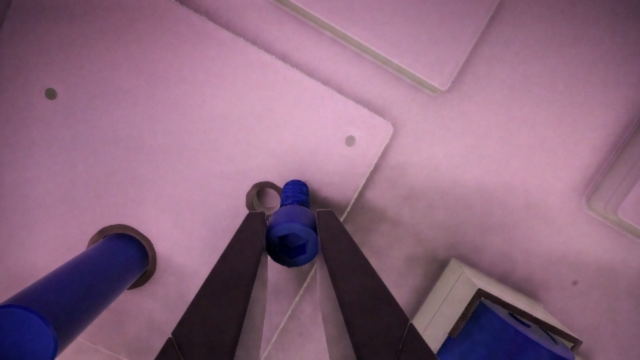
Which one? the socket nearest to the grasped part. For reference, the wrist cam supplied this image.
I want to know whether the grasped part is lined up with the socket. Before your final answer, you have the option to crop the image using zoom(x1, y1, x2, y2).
zoom(210, 130, 370, 290)
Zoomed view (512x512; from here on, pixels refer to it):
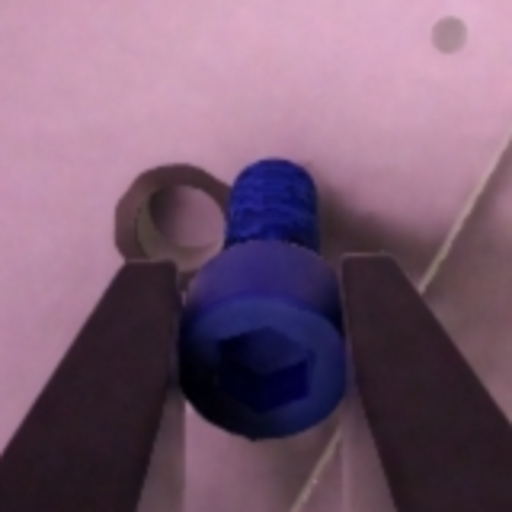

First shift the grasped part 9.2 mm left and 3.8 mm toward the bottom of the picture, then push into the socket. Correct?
No. Swing the grasped part's rear end 14 deg toward the top of the picture, pivoting on its leading end. Then make that move, and push it straight in.

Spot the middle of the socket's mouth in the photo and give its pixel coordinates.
x=180, y=229

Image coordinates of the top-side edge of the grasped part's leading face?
x=273, y=154

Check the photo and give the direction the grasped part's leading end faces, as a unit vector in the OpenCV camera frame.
[-0.02, -0.42, 0.91]

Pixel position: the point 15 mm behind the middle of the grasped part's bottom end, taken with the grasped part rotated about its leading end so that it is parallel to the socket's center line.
x=268, y=235

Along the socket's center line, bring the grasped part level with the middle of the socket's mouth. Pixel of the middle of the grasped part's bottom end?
x=275, y=190
